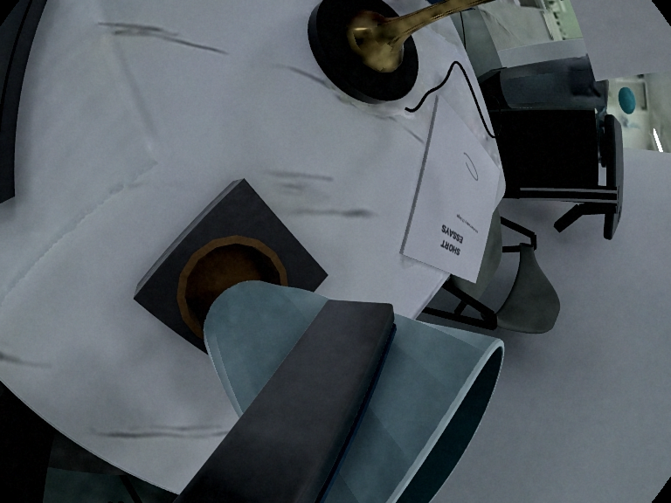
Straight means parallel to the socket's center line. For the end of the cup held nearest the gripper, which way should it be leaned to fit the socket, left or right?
left

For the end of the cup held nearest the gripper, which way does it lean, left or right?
right

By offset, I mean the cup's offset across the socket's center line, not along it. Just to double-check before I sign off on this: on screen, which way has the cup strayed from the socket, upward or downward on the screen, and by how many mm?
Downward, 11.0 mm

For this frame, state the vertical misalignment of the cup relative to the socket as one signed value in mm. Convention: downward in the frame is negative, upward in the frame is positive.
-11.0 mm

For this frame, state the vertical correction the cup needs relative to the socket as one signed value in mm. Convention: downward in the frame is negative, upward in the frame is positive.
+11.0 mm
